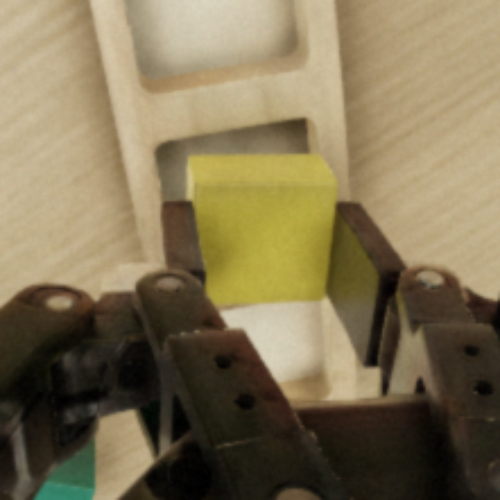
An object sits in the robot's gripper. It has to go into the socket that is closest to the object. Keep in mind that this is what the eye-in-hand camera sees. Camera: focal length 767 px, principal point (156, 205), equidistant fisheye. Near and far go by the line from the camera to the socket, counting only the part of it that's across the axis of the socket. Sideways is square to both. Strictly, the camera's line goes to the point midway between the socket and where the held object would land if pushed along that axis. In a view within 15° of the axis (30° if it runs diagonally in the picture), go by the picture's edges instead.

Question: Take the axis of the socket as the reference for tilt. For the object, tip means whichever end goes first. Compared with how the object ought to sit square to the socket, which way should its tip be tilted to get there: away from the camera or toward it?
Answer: Toward it

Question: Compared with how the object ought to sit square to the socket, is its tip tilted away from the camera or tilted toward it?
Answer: Away from the camera

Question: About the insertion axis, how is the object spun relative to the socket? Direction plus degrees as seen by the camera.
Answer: CW 10°

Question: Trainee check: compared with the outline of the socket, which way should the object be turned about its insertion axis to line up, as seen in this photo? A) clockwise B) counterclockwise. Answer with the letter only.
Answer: B

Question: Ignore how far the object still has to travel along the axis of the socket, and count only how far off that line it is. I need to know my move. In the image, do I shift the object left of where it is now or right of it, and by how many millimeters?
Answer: Left of it, 0.8 mm

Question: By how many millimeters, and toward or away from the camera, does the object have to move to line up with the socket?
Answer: 1.0 mm toward the camera.

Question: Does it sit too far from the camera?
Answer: Yes.
